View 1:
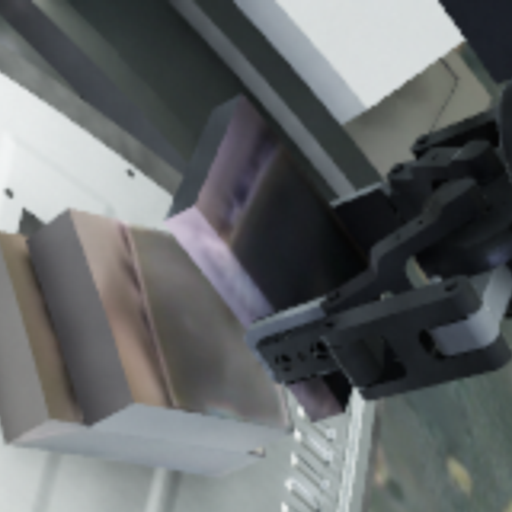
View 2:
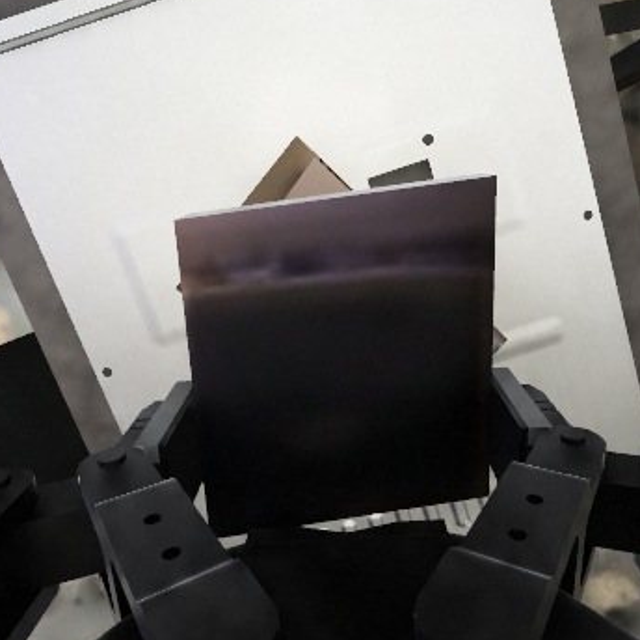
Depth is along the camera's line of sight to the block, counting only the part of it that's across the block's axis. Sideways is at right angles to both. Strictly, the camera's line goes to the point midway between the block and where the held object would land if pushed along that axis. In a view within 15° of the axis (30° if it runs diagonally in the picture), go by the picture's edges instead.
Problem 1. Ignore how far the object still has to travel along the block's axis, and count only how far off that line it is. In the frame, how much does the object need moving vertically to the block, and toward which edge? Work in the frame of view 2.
4.8 mm, toward the bottom edge
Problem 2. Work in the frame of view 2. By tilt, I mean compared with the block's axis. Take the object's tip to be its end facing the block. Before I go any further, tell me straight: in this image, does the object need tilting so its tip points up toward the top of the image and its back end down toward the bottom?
No
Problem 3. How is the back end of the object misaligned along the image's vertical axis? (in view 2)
Tilted down
